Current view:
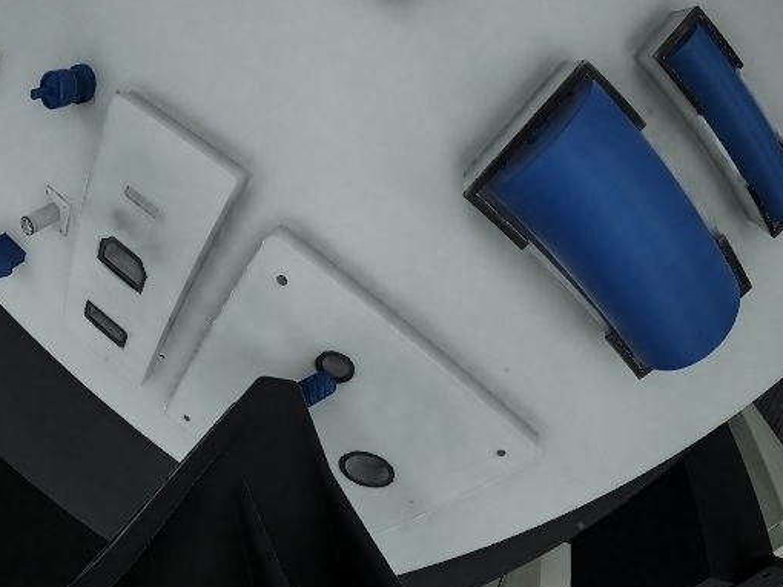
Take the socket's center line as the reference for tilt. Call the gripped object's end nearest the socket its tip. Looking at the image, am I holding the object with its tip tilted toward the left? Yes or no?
No
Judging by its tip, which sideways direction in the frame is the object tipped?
Right
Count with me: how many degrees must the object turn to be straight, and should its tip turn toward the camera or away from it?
9 degrees, toward the camera.
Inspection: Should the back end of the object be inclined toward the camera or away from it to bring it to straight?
The back end should be inclined 9° away from the camera.
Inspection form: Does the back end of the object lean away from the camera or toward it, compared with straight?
The back end leans 9° toward the camera.
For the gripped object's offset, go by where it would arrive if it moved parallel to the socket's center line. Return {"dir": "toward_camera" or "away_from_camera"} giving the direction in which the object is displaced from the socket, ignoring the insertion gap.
{"dir": "away_from_camera"}
